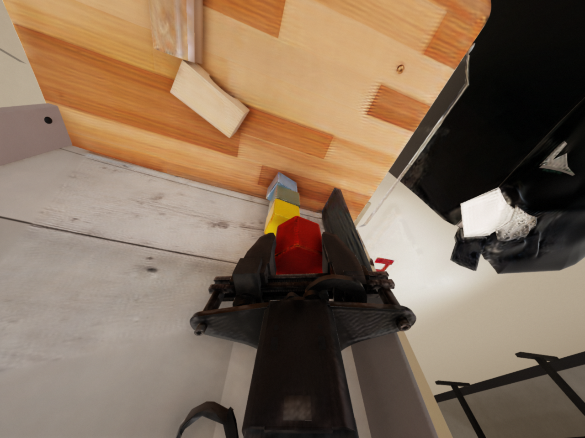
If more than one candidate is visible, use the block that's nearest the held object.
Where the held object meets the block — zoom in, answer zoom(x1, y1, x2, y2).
zoom(230, 170, 340, 280)
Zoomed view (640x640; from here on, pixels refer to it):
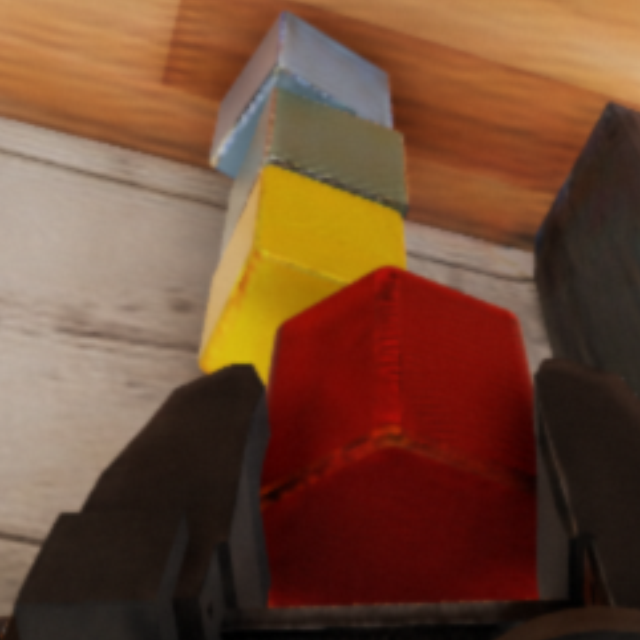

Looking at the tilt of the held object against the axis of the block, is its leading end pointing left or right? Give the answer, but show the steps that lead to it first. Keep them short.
Leading end at (400, 377)
30 mm back along its center line: (403, 508)
If it were straight, that would be at (409, 526)
The difference has a component of 6.2 px left
At about 7.42 px/mm, that's 6.2 / 7.42 = 0.8 mm
Its tail end leans asin(0.8 / 30) = 2° that way, so its leading end points right
Final answer: right

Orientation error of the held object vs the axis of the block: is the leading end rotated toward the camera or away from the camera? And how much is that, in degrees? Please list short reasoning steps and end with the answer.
If it were straight, the held object would be seen about 42° from end-on
It's seen about 36° from end-on
Its tail end leans 42 - 36 = 6° toward the camera, so its leading end points away from the camera
Final answer: away, 6°

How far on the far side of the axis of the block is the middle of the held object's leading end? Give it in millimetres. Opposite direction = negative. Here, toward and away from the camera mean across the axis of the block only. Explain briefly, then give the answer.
Leading end at (400, 377), block at (300, 339)
Gap along the axis ≈ 17.3 mm
Pushed straight on, it lands at (396, 309)
Its miss has a component of 29.6 px toward the camera
Scale that way ≈ 4.5 px/mm
Offset = 29.6 / 4.5 = 6.6 mm
Final answer: -6.6

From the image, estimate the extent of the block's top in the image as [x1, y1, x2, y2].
[197, 251, 408, 417]

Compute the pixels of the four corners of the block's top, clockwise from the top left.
(252, 251), (408, 304), (342, 417), (197, 373)

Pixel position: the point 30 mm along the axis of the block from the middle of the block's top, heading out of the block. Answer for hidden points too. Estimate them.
(293, 466)

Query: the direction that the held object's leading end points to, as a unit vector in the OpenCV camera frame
[0.02, -0.51, 0.86]
